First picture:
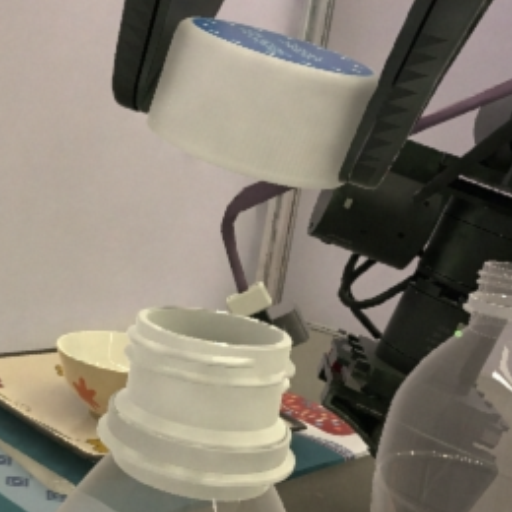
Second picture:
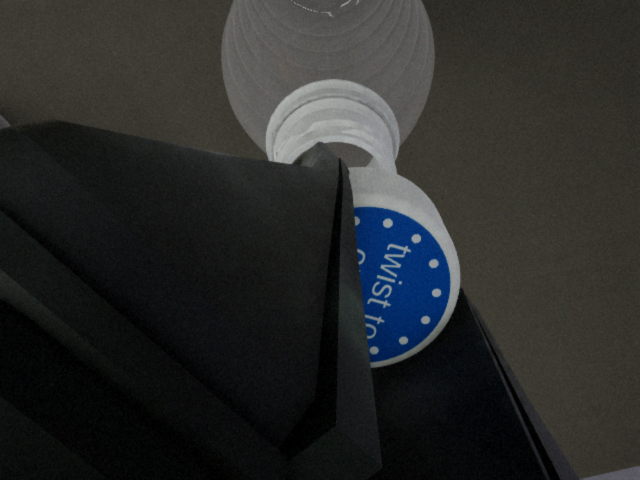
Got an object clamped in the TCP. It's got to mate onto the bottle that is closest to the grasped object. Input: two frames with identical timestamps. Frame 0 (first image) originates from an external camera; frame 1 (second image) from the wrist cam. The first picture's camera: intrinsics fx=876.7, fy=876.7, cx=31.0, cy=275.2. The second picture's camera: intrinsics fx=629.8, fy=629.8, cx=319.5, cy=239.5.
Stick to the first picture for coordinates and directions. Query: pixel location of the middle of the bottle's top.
(213, 324)
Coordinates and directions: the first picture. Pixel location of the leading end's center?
(244, 147)
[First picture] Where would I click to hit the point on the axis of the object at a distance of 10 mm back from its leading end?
(267, 83)
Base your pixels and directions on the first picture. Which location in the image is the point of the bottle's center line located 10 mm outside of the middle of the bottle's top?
(223, 264)
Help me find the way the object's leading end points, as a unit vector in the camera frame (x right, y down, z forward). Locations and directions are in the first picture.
[-0.23, 0.87, 0.43]
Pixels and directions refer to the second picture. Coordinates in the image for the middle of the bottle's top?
(335, 187)
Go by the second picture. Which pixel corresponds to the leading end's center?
(359, 251)
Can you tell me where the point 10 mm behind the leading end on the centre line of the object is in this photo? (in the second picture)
(362, 273)
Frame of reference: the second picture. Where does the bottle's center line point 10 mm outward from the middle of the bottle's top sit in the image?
(337, 213)
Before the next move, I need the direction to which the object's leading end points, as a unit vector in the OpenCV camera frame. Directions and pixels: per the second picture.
[0.00, -0.35, 0.94]
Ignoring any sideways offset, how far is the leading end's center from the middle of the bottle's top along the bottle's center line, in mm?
28.7 mm
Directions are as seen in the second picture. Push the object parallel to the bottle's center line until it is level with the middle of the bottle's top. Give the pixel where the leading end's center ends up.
(349, 169)
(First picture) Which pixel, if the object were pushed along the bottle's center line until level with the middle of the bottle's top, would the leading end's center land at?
(214, 332)
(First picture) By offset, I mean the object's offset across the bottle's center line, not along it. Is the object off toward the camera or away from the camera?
toward the camera
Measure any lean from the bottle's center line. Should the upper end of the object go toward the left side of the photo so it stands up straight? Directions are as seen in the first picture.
Yes
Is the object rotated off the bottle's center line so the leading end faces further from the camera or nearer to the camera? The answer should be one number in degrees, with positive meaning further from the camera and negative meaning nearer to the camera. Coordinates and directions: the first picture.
11.9
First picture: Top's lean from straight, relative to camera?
11.9° toward the camera.
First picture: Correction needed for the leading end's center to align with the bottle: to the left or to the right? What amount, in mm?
0.4 mm left
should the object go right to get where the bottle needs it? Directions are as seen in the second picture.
no
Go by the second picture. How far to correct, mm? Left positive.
3.5 mm
